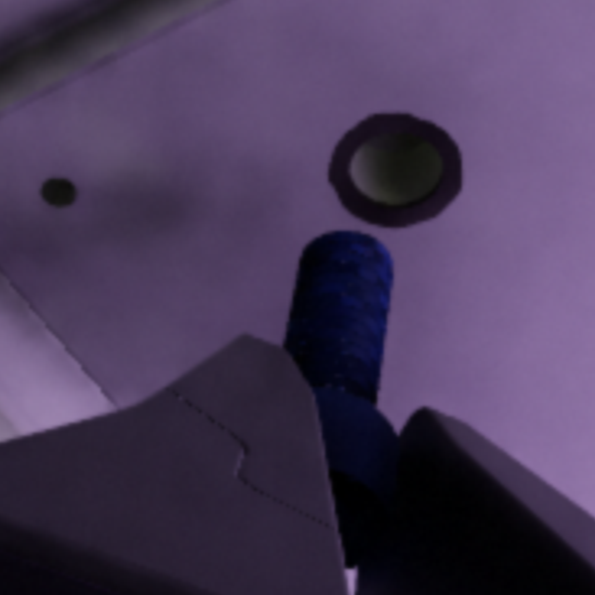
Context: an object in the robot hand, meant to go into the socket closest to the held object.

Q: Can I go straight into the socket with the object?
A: Not yet. Swing the object's tail end 6 deg right and 6 deg to the near side, pivoting on its leading end. Move the object 4.6 mm right and 0.7 mm to the far side. Then push it straight in.

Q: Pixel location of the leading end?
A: (346, 265)

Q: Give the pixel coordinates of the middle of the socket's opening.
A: (396, 171)

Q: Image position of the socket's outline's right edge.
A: (443, 170)

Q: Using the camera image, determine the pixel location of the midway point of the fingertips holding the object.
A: (342, 418)

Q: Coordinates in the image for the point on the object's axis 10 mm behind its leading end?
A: (333, 347)

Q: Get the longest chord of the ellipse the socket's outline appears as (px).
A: 94

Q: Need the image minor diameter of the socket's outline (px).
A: 77

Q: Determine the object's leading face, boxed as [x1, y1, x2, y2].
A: [299, 229, 394, 299]

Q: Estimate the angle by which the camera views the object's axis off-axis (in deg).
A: 44

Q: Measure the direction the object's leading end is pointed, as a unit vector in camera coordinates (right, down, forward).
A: [0.10, -0.63, 0.77]

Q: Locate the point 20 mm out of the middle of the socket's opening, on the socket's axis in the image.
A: (401, 304)

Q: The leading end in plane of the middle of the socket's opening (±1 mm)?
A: no

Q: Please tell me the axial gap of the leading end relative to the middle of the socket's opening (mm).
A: 15.3

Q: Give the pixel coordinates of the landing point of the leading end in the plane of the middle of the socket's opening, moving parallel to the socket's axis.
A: (346, 166)

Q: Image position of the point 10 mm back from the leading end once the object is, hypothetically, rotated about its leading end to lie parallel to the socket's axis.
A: (346, 338)
